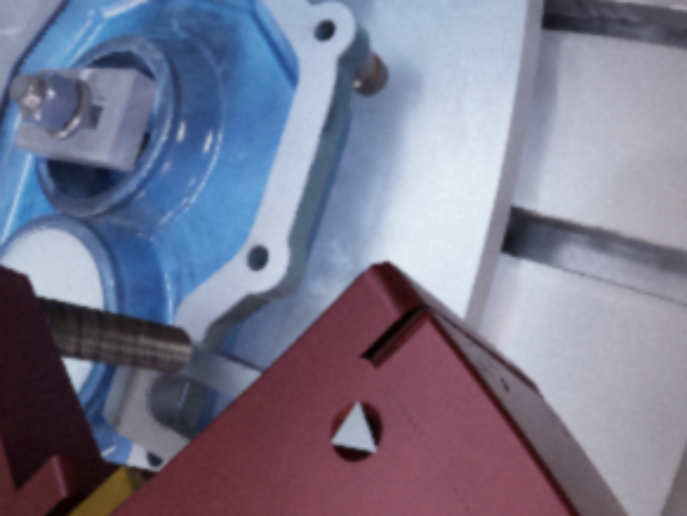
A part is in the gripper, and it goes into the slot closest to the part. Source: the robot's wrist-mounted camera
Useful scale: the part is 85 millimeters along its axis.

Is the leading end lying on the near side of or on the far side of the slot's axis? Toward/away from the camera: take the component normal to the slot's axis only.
far side
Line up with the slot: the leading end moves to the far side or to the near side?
near side
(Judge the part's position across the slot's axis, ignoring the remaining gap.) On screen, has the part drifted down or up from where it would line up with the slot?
Up
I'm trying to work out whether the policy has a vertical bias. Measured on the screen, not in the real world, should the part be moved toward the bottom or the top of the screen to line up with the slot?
Bottom
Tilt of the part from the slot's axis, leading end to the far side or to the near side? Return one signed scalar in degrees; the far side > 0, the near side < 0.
+1
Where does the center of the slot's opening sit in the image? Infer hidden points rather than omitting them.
(202, 415)
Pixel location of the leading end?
(173, 349)
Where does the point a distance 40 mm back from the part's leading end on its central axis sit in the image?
(84, 333)
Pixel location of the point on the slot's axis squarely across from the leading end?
(179, 413)
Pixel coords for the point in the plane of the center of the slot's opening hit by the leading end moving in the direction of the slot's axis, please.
(196, 354)
